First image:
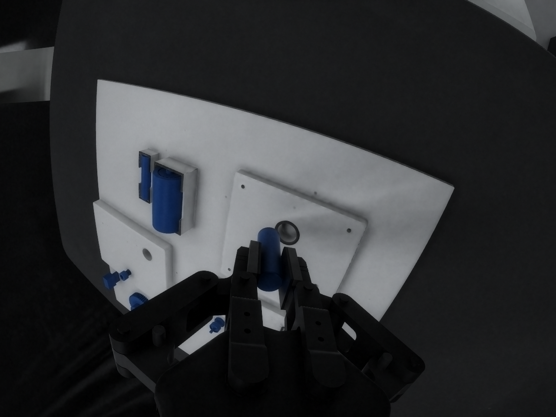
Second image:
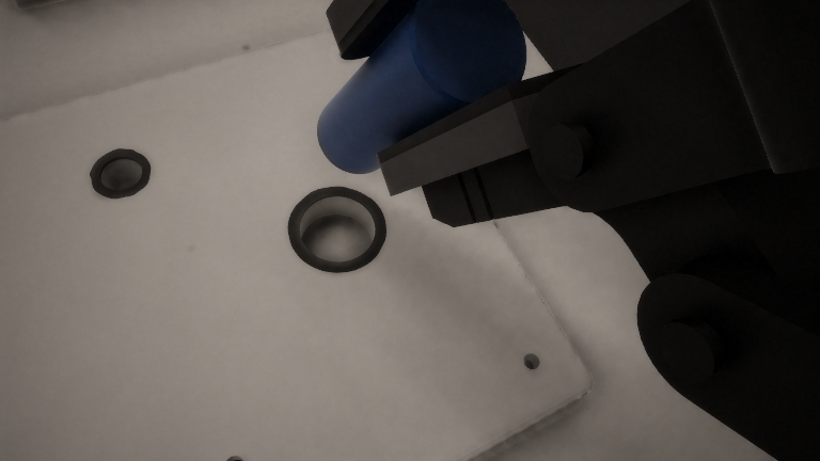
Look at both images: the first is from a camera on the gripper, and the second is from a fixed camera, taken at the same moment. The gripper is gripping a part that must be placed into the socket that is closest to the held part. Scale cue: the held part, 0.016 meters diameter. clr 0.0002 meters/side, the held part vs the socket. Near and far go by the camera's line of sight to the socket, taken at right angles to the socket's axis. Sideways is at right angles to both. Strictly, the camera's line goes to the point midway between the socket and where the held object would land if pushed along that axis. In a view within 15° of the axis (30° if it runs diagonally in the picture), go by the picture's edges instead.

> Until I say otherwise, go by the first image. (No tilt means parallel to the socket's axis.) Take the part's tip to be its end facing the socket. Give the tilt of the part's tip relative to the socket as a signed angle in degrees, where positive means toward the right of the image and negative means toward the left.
-23°
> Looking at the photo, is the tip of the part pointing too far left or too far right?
It's pointing too far left.
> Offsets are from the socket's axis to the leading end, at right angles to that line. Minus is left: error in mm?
-8.3 mm
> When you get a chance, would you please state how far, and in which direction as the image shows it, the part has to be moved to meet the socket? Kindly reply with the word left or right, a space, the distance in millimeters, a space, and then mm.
right 8.3 mm
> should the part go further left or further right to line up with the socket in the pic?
further right
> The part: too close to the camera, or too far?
Too close
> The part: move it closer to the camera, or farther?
Farther
